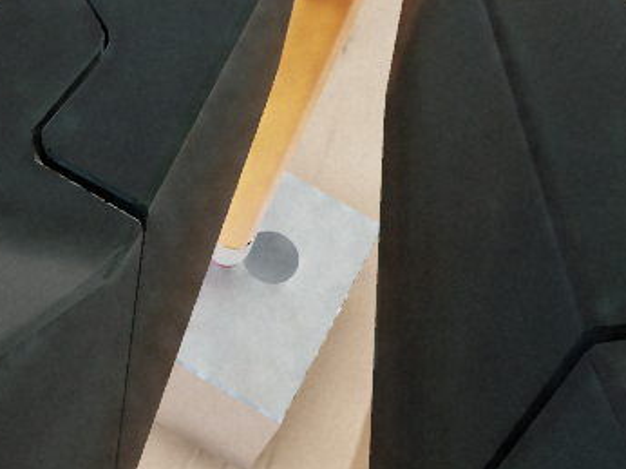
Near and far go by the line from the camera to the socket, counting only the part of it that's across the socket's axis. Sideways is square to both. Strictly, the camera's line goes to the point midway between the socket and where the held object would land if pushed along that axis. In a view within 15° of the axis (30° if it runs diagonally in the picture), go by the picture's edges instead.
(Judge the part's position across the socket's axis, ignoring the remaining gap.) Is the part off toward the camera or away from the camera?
toward the camera
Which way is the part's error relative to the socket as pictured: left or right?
Left
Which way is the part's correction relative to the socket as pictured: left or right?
Right
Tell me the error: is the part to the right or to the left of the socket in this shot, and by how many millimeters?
To the left, 8.1 millimeters
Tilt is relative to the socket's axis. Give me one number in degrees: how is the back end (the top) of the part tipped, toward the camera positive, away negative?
+15°
